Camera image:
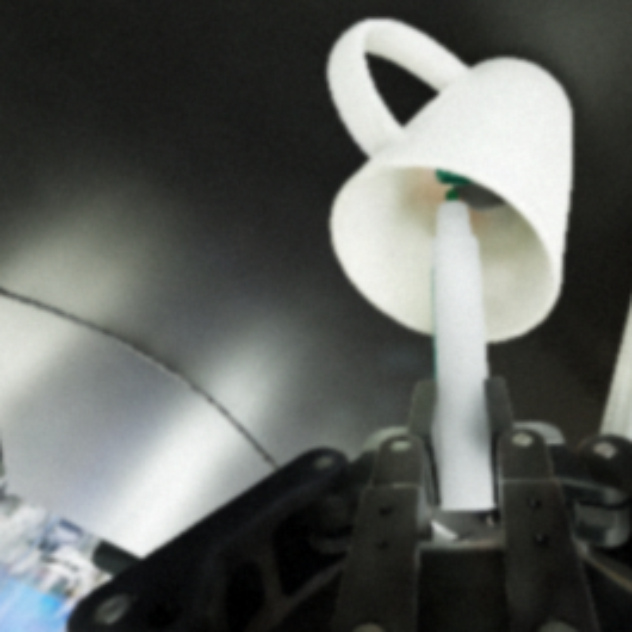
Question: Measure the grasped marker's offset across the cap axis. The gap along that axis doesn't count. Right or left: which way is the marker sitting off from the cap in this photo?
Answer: left

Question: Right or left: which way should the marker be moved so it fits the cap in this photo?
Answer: right

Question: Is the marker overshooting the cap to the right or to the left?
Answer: left

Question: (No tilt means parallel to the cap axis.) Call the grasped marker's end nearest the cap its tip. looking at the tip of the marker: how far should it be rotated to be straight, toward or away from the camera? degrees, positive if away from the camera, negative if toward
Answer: -15°

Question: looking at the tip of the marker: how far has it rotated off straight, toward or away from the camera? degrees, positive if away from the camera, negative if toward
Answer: +15°

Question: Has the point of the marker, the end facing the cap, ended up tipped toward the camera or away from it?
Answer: Away from it

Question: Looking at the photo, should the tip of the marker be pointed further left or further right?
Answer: It should be pointed further right.

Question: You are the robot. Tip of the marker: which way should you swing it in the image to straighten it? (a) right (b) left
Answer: a
